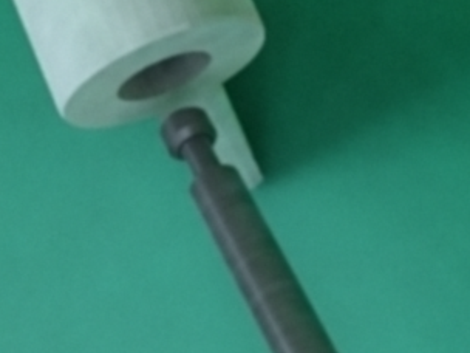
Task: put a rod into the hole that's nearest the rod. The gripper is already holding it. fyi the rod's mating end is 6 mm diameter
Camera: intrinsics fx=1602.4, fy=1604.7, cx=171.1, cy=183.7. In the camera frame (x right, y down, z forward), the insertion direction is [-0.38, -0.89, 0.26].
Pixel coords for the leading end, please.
(181, 121)

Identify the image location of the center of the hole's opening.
(164, 76)

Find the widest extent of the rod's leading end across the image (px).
53 px

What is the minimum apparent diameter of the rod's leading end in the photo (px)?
34 px

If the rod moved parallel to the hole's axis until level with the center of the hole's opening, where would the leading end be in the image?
(171, 96)

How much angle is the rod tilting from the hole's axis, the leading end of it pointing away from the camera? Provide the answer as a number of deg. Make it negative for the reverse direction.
+23.8

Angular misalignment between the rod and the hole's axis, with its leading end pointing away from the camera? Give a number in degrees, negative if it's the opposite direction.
+23.8

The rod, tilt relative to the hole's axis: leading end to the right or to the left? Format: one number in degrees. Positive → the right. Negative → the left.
-3.7

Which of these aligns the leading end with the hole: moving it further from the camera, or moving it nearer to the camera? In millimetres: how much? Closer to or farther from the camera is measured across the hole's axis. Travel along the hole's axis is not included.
Nearer, 7 mm

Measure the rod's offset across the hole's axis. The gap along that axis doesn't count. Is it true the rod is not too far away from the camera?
No
